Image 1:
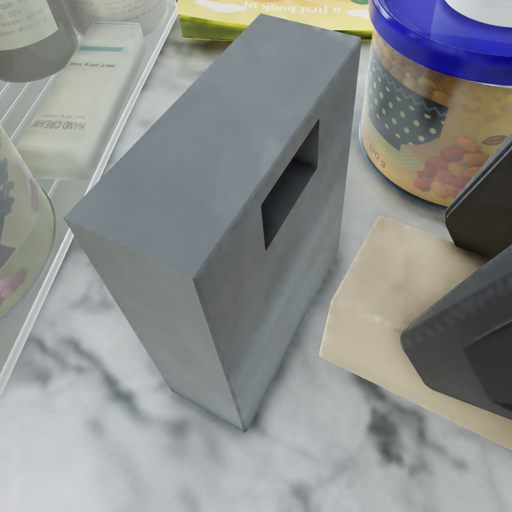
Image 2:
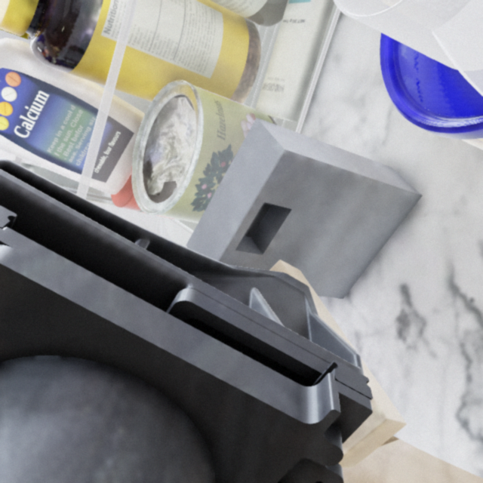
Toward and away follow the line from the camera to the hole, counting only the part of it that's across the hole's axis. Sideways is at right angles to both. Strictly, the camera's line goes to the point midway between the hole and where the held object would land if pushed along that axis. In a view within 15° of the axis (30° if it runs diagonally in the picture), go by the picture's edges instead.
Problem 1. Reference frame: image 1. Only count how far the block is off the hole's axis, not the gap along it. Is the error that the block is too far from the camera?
No
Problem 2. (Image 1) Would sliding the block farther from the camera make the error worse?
No
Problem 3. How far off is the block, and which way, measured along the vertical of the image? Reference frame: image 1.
13.4 mm toward the bottom
